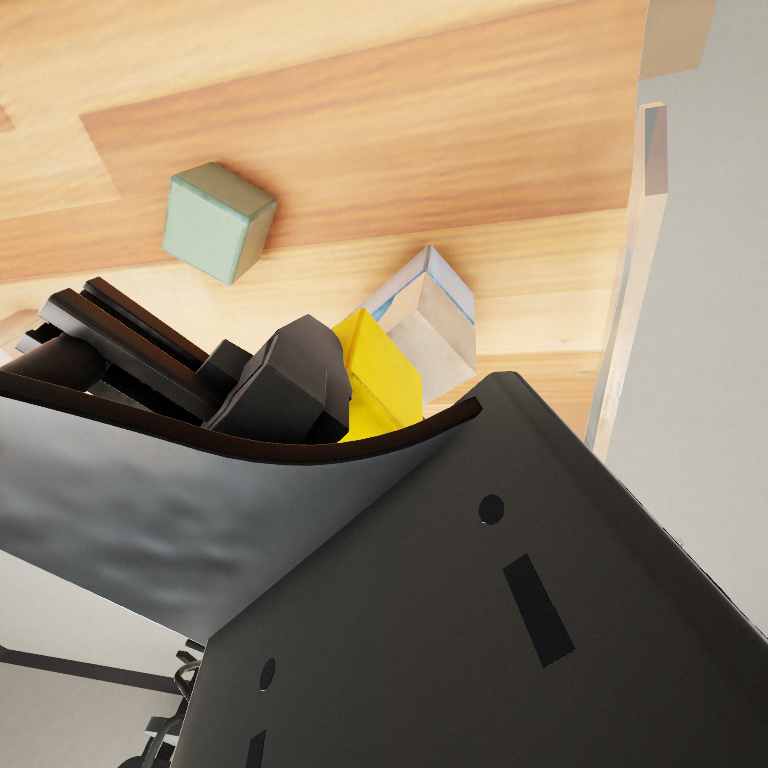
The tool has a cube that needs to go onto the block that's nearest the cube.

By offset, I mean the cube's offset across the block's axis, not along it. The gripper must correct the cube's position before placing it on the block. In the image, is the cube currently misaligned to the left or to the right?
To the left
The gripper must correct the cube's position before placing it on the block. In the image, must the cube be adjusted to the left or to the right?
To the right
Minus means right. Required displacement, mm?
-8.9 mm
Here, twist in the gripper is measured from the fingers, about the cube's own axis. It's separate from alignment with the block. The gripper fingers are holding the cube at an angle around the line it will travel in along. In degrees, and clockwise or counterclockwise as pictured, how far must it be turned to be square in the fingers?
7.8 degrees, counterclockwise
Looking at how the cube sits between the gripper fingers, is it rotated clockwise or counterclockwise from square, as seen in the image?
Clockwise
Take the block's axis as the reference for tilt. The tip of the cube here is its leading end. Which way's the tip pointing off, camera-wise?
Away from the camera.
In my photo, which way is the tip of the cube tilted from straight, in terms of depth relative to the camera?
Away from the camera
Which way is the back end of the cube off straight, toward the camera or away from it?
Toward the camera, by 3.0°.
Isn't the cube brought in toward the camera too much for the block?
Yes
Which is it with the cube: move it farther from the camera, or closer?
Move it farther from the camera, 16.6 mm.
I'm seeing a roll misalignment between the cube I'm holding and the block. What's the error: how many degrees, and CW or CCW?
6.9° CW
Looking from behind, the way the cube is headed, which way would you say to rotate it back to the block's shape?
Counterclockwise.
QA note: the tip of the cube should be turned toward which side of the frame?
Right
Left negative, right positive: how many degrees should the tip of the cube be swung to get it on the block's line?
4.6°
